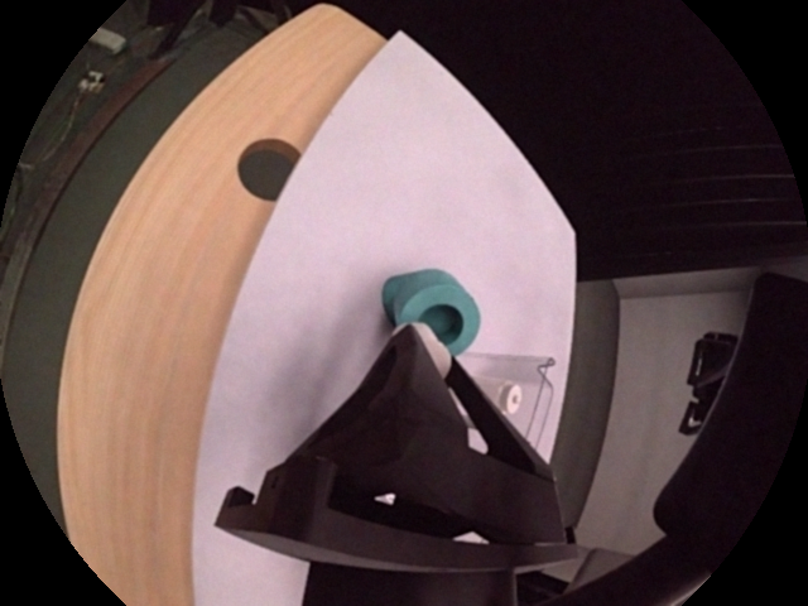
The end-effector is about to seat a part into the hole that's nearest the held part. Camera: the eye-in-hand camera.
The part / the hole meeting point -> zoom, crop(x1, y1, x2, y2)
crop(310, 230, 510, 430)
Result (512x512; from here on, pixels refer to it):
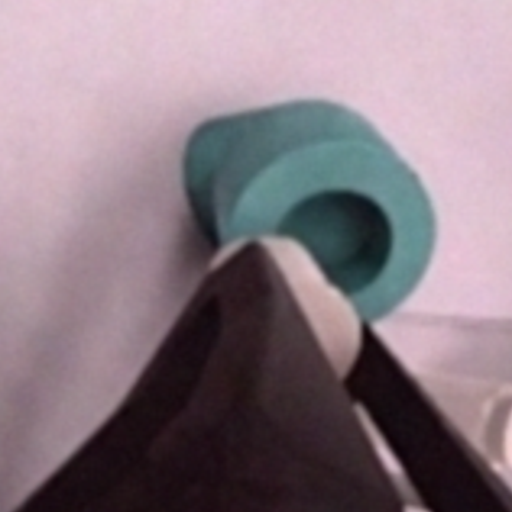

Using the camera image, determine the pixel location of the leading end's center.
[260, 286]

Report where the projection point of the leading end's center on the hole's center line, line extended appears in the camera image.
[336, 254]

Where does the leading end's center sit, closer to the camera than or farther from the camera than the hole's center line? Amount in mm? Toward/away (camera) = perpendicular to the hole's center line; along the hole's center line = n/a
2 mm farther

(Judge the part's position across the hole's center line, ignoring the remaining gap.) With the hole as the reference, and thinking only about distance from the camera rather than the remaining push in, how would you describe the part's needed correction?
Closer to the camera

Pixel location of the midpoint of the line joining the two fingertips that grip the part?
[290, 300]

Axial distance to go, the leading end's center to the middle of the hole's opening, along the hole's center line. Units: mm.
4 mm

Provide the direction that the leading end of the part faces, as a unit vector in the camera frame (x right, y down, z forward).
[-0.16, -0.30, 0.94]

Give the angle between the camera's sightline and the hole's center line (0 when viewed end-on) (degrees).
30

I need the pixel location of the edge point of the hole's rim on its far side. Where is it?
[348, 296]

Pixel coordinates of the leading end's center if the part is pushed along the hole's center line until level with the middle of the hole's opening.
[258, 278]

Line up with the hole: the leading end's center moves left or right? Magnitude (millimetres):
17 mm right

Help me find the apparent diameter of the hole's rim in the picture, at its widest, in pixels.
125

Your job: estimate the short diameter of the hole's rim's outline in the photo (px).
108

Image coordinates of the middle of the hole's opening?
[333, 246]
